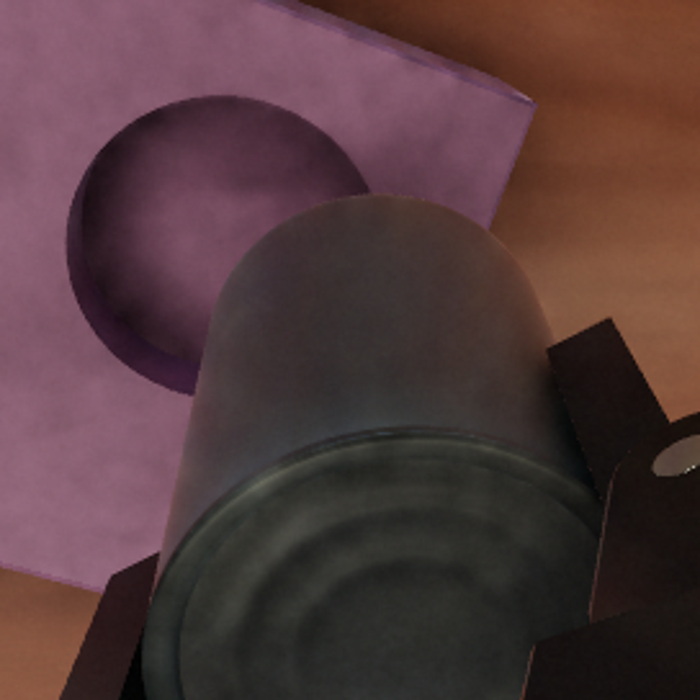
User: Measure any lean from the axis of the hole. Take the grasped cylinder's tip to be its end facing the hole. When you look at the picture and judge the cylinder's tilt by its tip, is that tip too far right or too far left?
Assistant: The tip is too far right.
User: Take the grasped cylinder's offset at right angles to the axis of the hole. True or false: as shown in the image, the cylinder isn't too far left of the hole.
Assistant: True
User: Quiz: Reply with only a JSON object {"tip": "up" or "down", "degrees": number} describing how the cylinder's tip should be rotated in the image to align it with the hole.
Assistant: {"tip": "down", "degrees": 6}
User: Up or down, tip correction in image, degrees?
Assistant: Down 6°
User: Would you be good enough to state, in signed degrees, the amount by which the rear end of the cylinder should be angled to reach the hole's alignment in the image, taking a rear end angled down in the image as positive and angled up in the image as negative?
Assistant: -6°
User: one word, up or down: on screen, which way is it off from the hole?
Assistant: down
